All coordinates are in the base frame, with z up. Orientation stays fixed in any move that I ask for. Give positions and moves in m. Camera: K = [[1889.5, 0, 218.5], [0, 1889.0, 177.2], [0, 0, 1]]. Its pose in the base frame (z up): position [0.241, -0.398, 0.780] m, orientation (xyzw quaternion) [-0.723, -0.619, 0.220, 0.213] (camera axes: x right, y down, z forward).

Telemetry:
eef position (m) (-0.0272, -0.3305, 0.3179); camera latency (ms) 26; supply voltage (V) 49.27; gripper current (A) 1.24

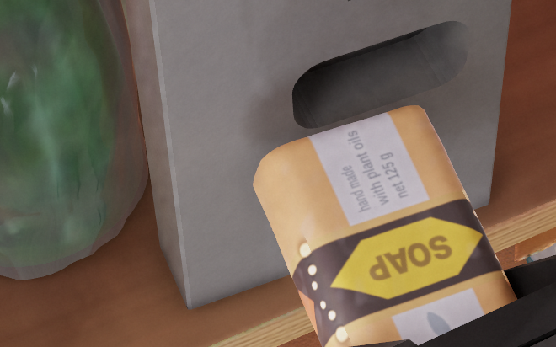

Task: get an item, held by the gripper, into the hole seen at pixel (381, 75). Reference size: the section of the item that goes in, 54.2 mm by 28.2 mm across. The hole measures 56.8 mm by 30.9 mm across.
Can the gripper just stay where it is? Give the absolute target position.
(-0.0272, -0.3305, 0.3179)

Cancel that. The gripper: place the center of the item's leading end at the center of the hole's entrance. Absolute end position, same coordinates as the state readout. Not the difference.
(-0.0457, -0.3133, 0.3208)
